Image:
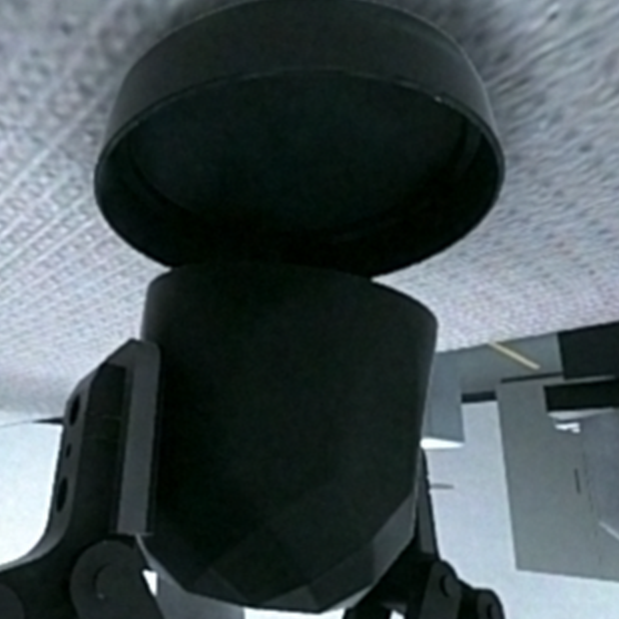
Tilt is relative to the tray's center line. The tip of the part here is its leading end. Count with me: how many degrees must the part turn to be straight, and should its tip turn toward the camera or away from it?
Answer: 2 degrees, away from the camera.
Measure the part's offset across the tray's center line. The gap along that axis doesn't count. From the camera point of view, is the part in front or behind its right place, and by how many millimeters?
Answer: Behind, 30.8 mm
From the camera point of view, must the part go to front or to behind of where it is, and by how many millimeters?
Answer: To front, 30.8 mm
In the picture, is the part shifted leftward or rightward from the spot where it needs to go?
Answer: It's shifted leftward.
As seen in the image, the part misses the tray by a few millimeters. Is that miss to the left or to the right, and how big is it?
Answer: To the left, 1.0 mm
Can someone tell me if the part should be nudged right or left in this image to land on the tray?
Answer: It should be nudged right.
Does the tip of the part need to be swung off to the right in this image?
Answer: No.
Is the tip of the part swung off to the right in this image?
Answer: Yes.
